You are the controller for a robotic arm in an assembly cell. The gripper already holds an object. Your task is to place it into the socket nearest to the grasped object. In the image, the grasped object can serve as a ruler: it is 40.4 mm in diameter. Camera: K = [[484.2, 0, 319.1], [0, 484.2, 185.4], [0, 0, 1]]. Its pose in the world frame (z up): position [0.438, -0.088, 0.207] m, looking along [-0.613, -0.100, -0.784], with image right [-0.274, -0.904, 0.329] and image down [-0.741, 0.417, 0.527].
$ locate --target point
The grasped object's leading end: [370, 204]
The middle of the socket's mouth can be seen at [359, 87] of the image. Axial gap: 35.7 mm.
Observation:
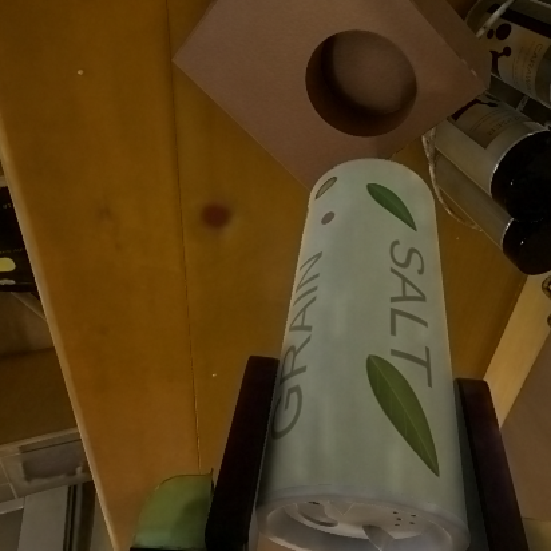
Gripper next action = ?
Swing the object's rear end 12 degrees left, pivoting on its leading end. Shift the object 20.8 mm left and 18.4 mm towards the camera. Then guide it straight in.
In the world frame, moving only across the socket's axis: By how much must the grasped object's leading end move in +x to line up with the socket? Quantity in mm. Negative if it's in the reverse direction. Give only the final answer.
26.4
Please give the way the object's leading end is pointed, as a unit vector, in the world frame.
[-0.02, -0.44, -0.90]
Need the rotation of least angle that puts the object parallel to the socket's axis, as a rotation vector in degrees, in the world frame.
[-10, 6, -3]
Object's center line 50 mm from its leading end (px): [365, 339]
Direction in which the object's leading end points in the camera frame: [0.11, -0.64, 0.76]
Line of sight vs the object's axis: 42 degrees
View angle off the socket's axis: 28 degrees
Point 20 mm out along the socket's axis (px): [344, 111]
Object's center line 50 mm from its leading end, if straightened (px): [326, 324]
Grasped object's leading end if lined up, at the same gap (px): [330, 134]
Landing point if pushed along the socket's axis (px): [391, 149]
